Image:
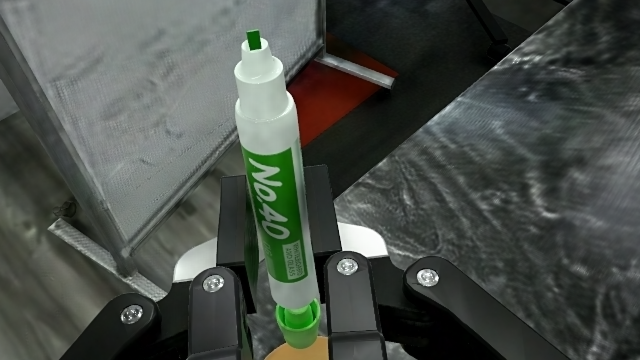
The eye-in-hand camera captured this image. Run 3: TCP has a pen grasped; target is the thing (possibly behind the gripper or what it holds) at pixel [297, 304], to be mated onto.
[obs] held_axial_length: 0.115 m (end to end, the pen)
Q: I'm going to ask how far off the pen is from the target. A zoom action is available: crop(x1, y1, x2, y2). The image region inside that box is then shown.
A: crop(240, 240, 340, 340)
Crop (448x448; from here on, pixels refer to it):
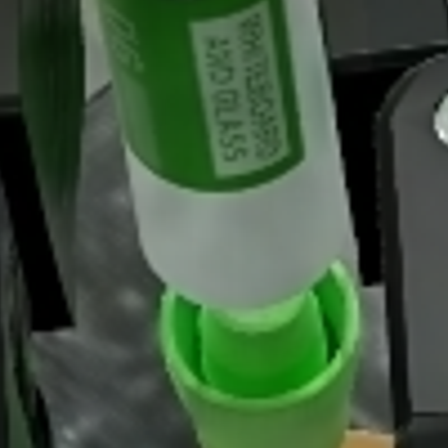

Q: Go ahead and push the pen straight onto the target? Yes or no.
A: No. Swing the pen's upper end 4 degrees closer to the camera, pivoting on its bottom. Then slide it straight on.
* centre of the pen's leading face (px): (245, 219)
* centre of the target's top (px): (255, 290)
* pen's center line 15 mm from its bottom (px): (229, 122)
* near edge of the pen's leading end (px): (257, 313)
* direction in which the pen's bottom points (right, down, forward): [0.05, 0.68, 0.73]
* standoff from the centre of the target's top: 15 mm
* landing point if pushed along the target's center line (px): (255, 296)
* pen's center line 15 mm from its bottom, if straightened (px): (234, 134)
